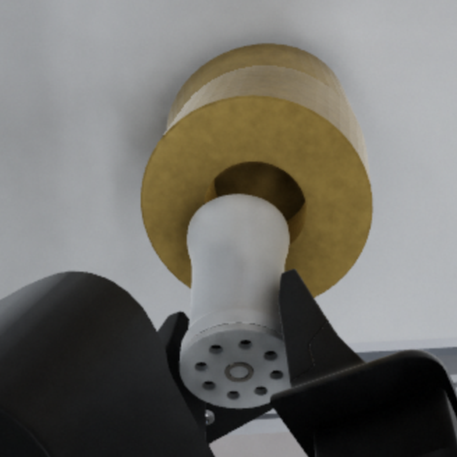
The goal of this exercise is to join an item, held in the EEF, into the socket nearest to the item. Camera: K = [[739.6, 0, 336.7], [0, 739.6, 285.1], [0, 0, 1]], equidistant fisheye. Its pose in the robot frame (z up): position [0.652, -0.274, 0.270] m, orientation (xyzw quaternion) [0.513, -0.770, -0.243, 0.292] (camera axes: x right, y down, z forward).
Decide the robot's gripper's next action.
Swing the item's back end 9° left and 11° toward the camera, pivoting on its leading end. Shift the item 3.1 mm right and 6.9 mm toward the camera. Then push it straight in.

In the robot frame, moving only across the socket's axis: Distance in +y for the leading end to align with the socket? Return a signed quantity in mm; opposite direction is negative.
-6.6

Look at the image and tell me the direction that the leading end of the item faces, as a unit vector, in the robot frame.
[-0.06, -0.08, -0.99]

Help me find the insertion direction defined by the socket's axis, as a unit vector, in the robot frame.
[-0.29, -0.11, -0.95]
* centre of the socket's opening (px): [254, 210]
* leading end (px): [238, 232]
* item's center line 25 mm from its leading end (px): [238, 288]
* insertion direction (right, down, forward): [0.00, -0.49, 0.87]
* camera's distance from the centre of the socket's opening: 22.3 cm
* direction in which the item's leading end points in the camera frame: [-0.10, -0.66, 0.74]
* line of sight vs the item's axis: 38°
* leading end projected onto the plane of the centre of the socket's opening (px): [239, 227]
